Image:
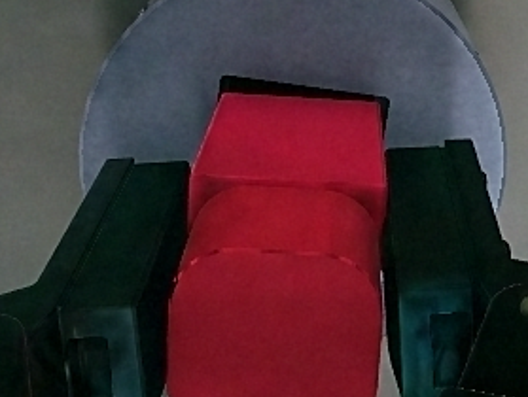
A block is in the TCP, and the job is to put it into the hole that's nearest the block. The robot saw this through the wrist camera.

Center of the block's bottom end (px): [296, 173]
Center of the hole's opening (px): [294, 166]
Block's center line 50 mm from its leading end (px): [278, 314]
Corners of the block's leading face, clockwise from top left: [221, 91], [380, 101], [368, 251], [214, 242]
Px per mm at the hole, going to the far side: 4.6
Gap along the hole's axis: 2.4 mm
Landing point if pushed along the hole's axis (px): [296, 167]
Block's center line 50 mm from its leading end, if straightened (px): [282, 321]
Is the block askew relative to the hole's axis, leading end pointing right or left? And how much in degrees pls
Right, 1 degree
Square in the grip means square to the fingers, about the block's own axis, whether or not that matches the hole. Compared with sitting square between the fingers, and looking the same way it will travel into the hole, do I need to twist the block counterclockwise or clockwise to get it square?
counterclockwise
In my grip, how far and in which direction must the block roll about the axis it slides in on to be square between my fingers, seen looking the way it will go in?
7° counterclockwise
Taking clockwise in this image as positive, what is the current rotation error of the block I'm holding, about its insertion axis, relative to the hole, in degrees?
-5°
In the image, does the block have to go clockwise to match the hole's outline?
Yes.
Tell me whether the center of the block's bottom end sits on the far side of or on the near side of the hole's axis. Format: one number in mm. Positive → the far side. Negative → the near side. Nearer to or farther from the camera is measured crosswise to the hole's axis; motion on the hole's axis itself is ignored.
0.2
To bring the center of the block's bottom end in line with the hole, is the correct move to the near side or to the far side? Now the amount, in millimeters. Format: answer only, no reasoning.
Near side, 0.2 mm
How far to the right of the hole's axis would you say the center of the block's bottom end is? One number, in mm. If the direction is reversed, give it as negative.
0.6
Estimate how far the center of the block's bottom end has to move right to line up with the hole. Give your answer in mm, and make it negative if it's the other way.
-0.6
